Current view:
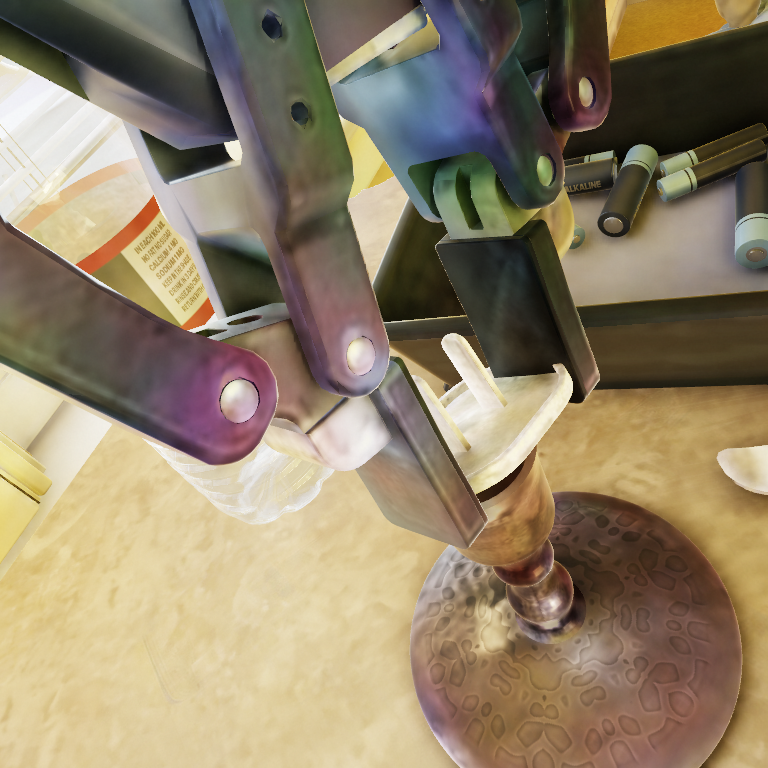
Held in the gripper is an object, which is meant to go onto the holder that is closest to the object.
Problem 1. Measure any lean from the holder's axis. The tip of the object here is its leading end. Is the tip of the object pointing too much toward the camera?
Yes

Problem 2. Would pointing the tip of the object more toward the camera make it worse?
Yes

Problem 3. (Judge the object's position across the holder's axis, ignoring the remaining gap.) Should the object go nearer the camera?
No

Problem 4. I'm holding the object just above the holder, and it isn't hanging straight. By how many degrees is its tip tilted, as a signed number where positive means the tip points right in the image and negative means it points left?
7°

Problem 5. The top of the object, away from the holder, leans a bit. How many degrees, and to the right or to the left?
7° to the left

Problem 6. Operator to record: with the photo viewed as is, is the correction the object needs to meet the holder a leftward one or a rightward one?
Leftward

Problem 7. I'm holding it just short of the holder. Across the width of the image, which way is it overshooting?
To the right.

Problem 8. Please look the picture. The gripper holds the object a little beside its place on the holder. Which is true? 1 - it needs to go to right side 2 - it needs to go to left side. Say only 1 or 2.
2
